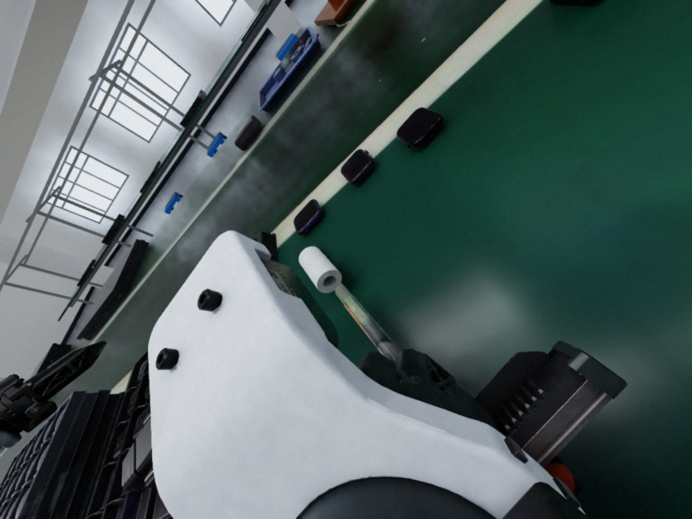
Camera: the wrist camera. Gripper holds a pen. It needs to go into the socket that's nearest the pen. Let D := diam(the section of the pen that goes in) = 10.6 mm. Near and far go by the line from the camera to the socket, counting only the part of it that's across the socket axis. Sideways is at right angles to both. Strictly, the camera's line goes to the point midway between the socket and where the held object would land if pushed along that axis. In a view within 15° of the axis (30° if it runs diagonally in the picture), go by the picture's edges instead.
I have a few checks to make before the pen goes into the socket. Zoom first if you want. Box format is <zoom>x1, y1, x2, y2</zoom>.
<zoom>290, 240, 390, 340</zoom>
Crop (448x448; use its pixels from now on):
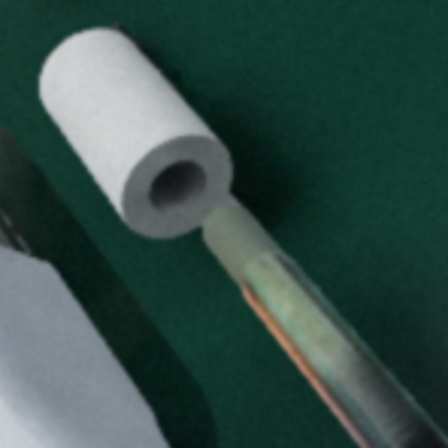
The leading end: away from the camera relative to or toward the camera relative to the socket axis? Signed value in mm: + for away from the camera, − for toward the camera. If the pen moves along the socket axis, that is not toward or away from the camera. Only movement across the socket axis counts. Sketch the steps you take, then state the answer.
Leading end at (223, 222), socket at (178, 187)
Gap along the axis ≈ 19.7 mm
Pushed straight in, it lands at (178, 168)
Its miss has a component of 14.8 px toward the camera
Scale that way ≈ 3.7 px/mm
Offset = 14.8 / 3.7 = 4.0 mm
Answer: -4.0
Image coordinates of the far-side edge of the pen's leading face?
(234, 236)
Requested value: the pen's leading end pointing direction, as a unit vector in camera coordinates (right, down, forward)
[-0.47, -0.47, 0.75]
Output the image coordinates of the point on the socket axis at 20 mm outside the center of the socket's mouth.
(222, 243)
